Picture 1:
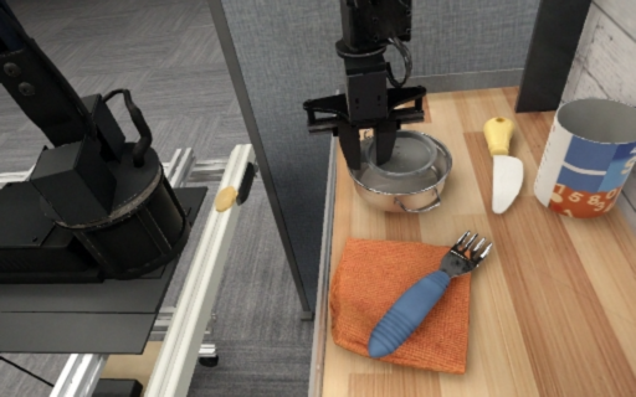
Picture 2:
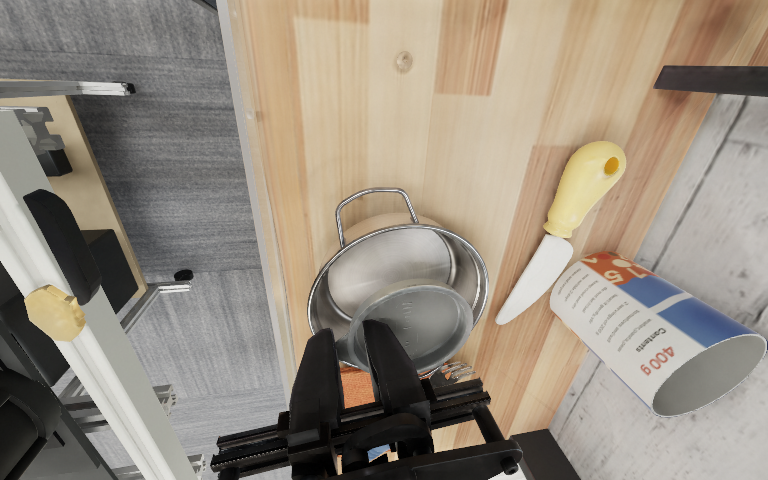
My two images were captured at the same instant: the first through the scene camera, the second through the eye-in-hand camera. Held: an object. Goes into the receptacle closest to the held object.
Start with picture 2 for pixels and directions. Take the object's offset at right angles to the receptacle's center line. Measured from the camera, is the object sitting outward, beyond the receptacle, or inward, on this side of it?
Outward
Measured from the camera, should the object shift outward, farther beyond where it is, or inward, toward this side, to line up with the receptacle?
Inward
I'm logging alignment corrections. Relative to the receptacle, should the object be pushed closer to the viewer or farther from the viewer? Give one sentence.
It should be pushed closer to the viewer.
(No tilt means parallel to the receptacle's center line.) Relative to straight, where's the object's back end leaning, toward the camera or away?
It's leaning away from the camera.
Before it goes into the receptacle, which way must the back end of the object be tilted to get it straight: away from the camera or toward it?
The back end must be tilted 4° toward the camera.
